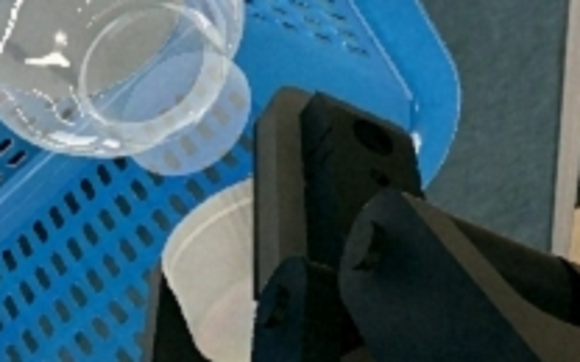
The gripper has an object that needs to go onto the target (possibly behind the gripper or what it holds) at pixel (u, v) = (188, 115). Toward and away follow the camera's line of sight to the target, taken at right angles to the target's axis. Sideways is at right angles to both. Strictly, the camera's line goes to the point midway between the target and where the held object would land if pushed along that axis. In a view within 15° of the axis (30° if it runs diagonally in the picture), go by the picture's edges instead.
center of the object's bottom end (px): (257, 234)
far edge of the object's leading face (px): (294, 268)
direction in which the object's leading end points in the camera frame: [-0.35, -0.73, 0.58]
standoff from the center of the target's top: 33.1 mm
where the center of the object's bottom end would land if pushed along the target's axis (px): (174, 134)
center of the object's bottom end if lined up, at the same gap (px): (273, 212)

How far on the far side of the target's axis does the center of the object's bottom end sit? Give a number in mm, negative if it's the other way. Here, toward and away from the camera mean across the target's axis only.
+1.2

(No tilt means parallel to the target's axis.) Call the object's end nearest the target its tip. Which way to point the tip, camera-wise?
Away from the camera.

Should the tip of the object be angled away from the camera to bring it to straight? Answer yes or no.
yes

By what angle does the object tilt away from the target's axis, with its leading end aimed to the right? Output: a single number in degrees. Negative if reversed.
+14

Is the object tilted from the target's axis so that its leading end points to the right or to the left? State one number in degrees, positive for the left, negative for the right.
-14
